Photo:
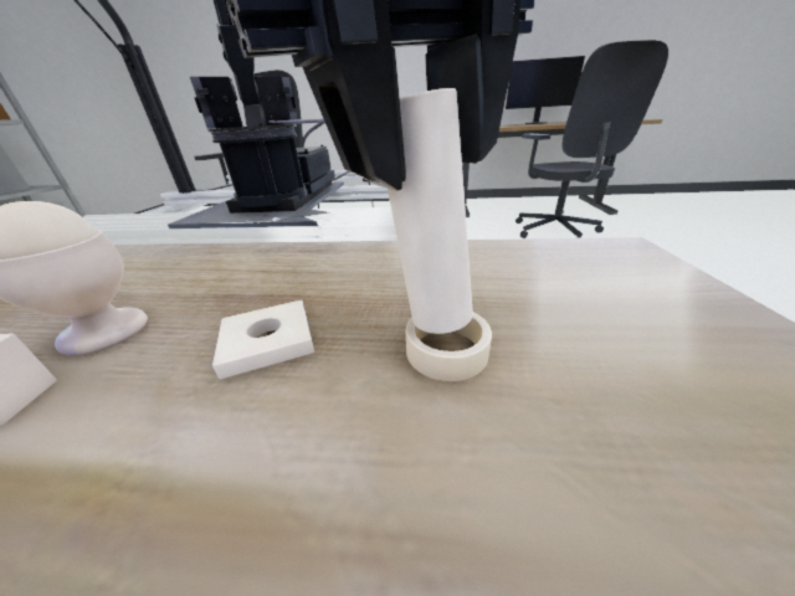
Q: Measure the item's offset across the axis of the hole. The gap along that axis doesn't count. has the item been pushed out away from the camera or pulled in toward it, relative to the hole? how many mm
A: pushed out away from the camera, 4 mm
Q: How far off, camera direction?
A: 4 mm too far from the camera.
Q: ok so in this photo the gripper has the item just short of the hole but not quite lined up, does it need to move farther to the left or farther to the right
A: farther to the right
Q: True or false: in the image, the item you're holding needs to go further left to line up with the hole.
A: False
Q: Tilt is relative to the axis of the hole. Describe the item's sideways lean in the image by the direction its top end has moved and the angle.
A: Left, 8.1°
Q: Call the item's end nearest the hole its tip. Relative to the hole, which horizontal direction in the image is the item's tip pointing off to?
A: Right
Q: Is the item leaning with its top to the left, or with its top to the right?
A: Top to the left
